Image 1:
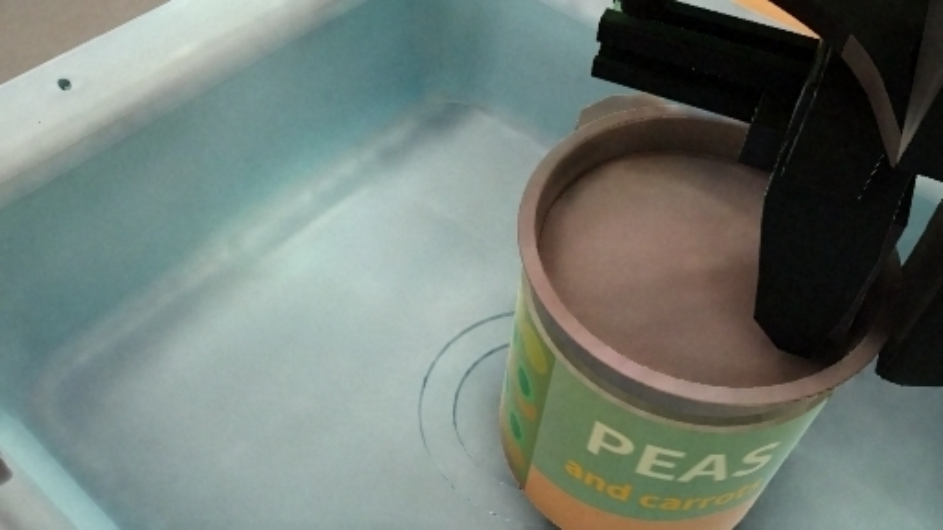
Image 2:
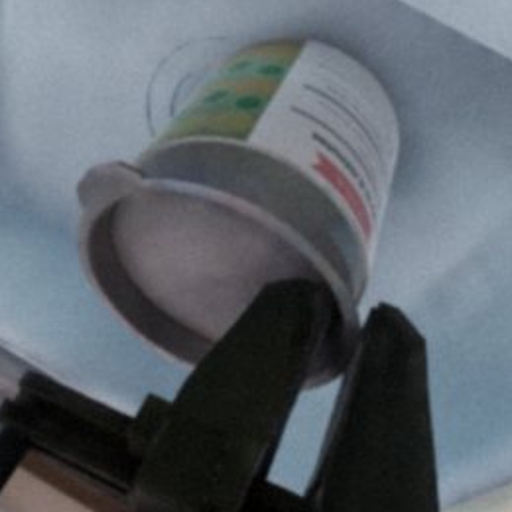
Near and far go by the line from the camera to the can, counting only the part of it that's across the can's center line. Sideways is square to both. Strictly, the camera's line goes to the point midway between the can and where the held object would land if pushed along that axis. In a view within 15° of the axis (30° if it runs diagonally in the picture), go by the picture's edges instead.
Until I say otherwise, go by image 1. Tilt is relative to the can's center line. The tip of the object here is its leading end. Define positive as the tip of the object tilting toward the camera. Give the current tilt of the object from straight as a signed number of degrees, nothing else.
-3
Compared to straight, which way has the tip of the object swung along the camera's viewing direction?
Away from the camera
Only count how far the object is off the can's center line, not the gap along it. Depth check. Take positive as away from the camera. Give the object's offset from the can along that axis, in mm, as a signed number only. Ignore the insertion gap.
-0.8
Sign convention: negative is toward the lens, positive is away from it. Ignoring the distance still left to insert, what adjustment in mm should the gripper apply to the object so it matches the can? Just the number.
0.8
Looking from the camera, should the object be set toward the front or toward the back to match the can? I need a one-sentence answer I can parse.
It should be set toward the back.
